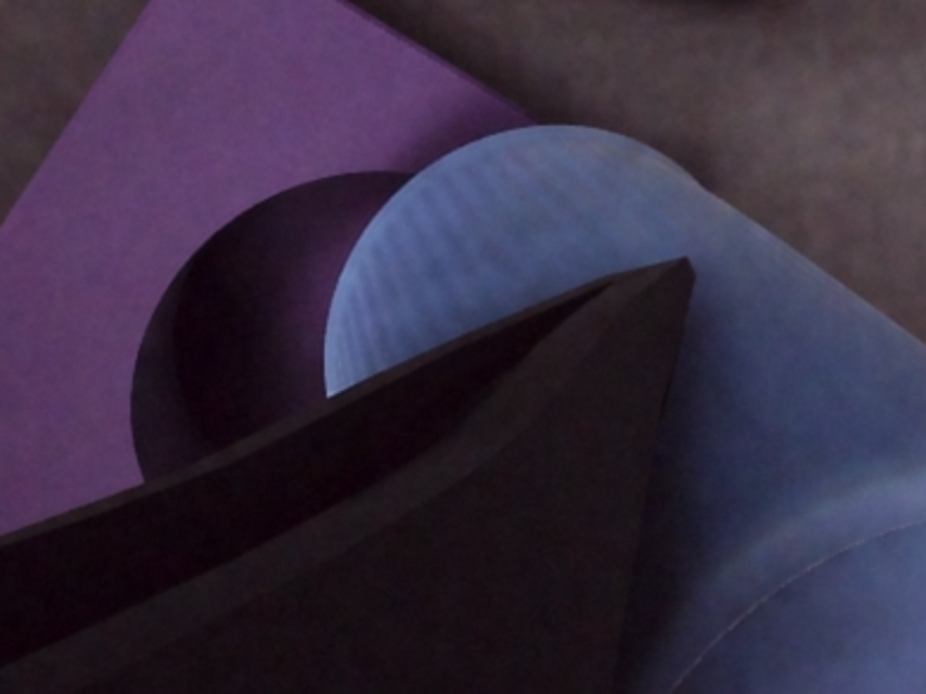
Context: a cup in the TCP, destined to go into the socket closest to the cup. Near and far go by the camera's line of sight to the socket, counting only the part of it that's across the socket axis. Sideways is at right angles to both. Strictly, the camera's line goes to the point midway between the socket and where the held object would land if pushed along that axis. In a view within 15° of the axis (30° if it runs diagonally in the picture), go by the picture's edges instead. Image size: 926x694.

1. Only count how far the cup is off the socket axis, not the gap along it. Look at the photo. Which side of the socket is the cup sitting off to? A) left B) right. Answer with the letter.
B
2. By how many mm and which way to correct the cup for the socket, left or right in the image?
34 mm left
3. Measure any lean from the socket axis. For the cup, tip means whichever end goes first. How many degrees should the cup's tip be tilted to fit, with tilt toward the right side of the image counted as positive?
-2°
